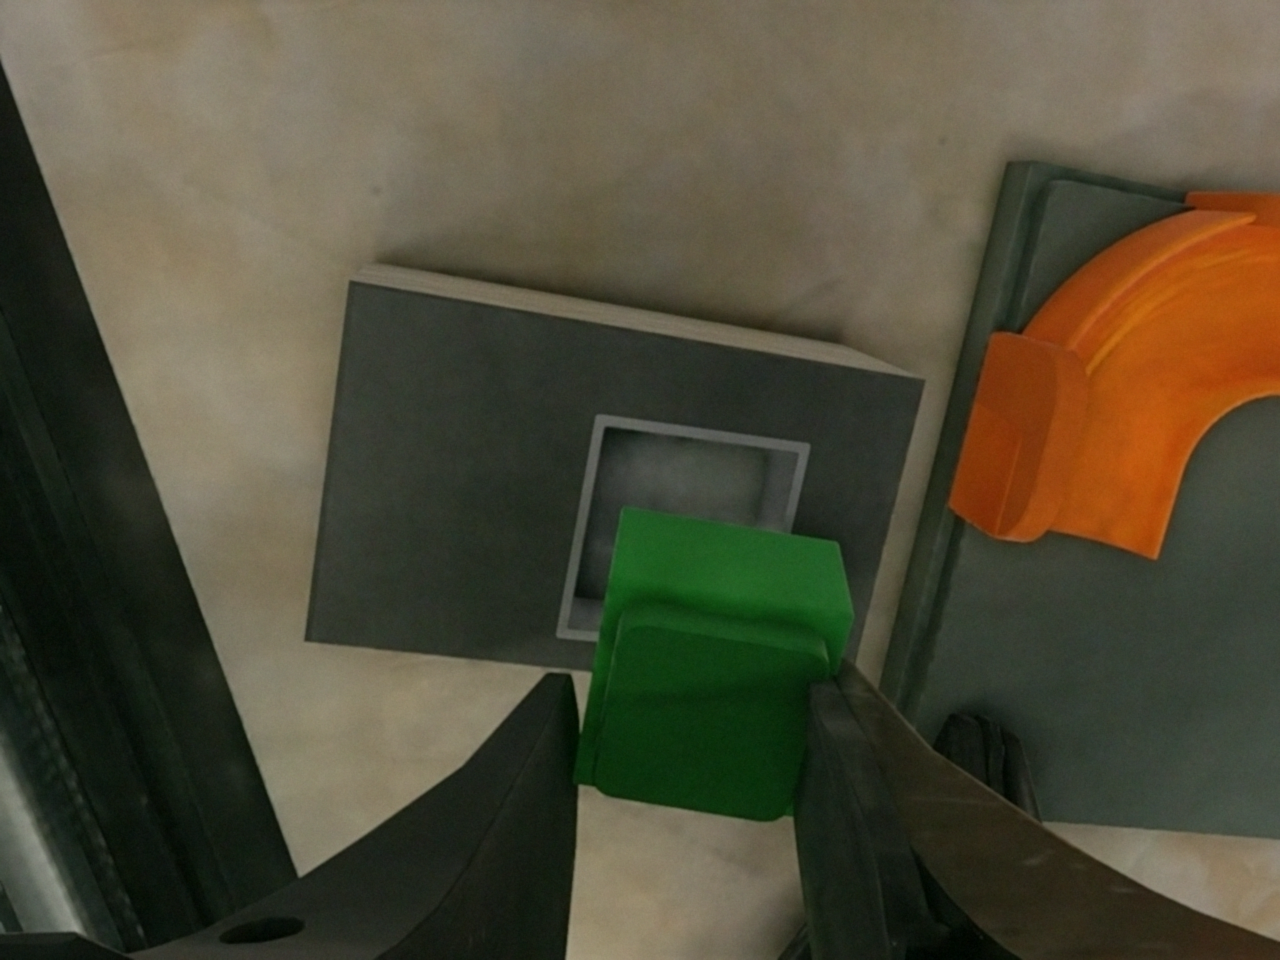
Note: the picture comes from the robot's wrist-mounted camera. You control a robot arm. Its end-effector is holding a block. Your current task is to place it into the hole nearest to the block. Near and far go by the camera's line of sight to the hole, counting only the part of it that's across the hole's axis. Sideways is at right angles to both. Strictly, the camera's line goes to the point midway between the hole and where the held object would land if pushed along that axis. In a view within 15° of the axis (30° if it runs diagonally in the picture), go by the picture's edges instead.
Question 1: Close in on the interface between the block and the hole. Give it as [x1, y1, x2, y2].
[350, 250, 880, 780]
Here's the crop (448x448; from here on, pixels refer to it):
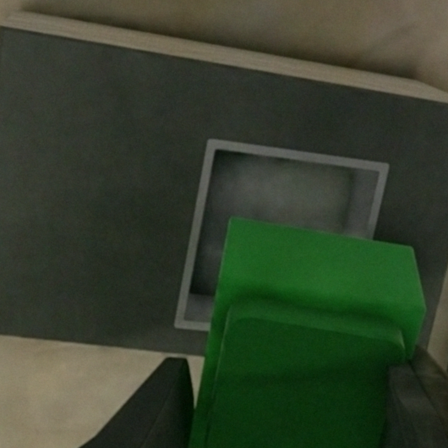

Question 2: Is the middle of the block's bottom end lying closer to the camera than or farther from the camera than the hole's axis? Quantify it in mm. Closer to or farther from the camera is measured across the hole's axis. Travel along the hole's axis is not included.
5 mm farther

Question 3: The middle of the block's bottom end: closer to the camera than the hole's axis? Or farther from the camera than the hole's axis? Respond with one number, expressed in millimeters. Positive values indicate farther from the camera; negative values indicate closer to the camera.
5

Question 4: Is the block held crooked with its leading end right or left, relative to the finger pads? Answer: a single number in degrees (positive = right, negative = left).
0

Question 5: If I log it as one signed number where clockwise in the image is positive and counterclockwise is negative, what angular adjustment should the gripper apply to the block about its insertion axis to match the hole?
2°

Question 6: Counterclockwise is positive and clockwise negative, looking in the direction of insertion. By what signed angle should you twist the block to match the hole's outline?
-2°

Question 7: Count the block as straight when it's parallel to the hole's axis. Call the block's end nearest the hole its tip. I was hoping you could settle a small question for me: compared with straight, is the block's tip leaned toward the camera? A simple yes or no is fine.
Yes

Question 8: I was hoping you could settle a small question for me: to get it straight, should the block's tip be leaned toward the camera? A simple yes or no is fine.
No

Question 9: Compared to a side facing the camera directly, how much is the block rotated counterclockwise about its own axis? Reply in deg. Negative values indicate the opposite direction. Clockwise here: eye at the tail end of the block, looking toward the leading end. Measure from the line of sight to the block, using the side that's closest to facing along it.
-12

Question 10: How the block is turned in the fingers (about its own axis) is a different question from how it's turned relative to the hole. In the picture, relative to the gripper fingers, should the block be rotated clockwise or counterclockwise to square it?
It should be rotated counterclockwise.

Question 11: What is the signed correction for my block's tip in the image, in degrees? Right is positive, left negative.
-15°
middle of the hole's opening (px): (281, 246)
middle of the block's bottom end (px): (302, 312)
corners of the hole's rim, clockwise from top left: (215, 145), (380, 171), (342, 338), (183, 320)
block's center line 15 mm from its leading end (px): (303, 365)
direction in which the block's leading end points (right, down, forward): [0.04, -0.42, 0.91]
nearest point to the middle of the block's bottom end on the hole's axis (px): (301, 278)
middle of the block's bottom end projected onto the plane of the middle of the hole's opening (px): (282, 277)
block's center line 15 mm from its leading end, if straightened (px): (324, 350)
